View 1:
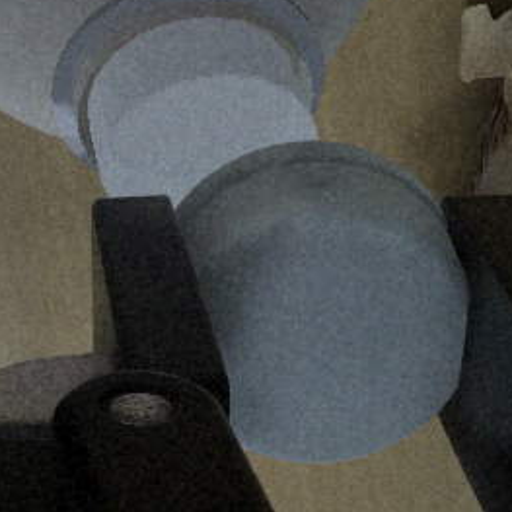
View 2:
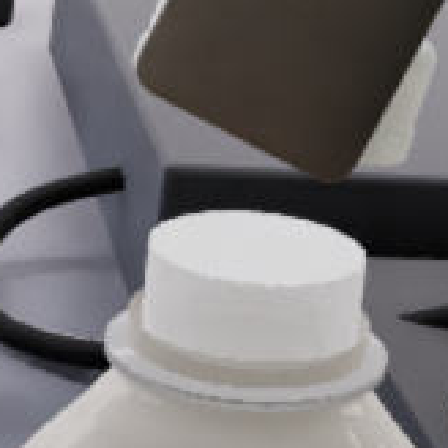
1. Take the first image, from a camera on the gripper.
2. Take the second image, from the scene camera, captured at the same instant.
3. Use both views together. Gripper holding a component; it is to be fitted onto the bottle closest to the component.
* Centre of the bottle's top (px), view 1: (209, 159)
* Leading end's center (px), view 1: (302, 272)
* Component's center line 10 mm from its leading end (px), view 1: (322, 334)
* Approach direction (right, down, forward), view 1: [-0.08, -0.56, 0.82]
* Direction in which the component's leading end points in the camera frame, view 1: [0.00, -0.36, 0.93]
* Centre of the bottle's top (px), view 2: (258, 245)
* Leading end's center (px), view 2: (270, 110)
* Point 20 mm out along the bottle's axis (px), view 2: (278, 56)
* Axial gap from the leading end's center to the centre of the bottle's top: 16 mm
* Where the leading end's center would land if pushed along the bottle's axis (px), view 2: (253, 263)
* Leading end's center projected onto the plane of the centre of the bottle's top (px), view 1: (264, 156)

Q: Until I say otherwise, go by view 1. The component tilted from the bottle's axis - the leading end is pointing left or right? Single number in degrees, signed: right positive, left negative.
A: 1

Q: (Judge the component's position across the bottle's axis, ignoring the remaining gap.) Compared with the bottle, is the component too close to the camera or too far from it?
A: Too far

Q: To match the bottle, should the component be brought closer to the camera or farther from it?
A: Closer

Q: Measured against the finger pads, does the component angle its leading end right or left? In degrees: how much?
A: 0°

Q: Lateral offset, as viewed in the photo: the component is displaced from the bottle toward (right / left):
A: Right

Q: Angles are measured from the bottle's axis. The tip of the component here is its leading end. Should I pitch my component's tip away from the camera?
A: No.

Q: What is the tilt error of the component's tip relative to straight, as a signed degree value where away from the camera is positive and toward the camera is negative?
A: +14°
